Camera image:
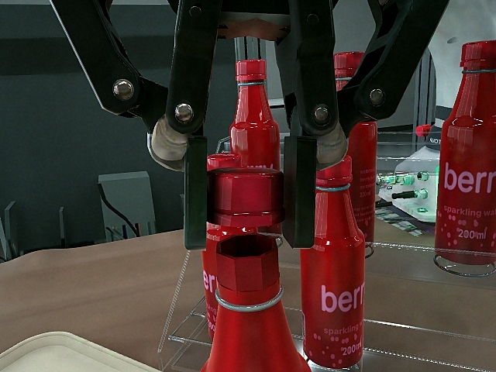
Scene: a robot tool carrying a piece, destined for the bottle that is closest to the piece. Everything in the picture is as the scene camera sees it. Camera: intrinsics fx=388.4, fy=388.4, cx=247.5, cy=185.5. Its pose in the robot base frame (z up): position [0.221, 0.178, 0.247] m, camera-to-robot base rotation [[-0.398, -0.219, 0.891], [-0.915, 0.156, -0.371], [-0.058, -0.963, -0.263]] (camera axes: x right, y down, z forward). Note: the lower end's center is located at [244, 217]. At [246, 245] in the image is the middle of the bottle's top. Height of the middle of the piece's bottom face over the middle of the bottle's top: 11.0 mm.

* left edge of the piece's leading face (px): [204, 217]
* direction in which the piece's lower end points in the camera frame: [-0.01, 0.99, 0.12]
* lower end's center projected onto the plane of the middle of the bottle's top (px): [246, 245]
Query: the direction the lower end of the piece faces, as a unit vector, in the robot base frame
[-0.11, 0.11, -0.99]
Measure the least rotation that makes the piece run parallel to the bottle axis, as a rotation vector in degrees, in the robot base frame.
[-7, -6, 0]
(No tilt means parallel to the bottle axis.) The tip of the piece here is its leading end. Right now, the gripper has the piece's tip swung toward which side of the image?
Left
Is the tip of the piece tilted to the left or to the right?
The tip is tilted to the left.
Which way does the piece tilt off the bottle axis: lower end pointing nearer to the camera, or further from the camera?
nearer
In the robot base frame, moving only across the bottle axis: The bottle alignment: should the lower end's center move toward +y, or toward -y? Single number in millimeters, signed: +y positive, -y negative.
-0.3
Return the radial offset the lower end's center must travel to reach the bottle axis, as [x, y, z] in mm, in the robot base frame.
[0.4, -0.3, 0.0]
